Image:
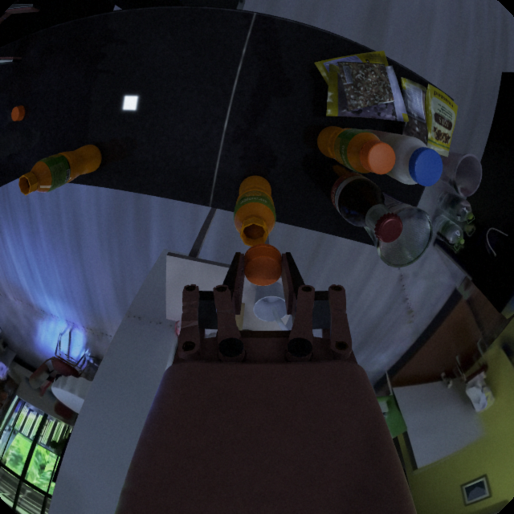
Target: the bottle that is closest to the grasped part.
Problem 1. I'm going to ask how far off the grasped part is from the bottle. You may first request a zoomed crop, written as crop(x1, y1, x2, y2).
crop(190, 200, 290, 300)
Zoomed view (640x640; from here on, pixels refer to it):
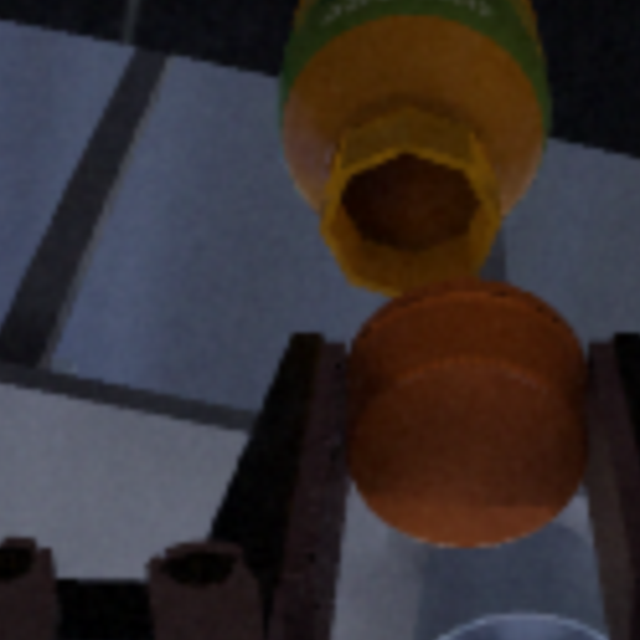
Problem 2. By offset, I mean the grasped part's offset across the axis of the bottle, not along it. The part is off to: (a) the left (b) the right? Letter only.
b
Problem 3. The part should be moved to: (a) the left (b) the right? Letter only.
a
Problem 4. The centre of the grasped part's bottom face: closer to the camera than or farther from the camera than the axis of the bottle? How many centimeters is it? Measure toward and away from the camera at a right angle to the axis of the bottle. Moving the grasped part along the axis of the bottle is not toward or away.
0.70 cm farther
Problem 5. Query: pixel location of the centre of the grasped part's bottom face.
[465, 381]
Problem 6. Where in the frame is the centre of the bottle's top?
[410, 225]
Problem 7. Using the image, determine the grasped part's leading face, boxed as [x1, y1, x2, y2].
[343, 278, 586, 475]
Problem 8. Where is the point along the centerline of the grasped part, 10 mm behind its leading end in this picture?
[467, 426]
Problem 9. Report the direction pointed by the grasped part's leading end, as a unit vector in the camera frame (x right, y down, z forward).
[0.00, -0.57, 0.82]
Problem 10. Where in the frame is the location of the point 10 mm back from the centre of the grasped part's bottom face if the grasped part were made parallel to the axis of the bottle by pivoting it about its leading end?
[467, 423]
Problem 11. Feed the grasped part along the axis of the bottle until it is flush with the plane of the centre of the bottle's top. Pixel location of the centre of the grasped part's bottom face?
[461, 267]
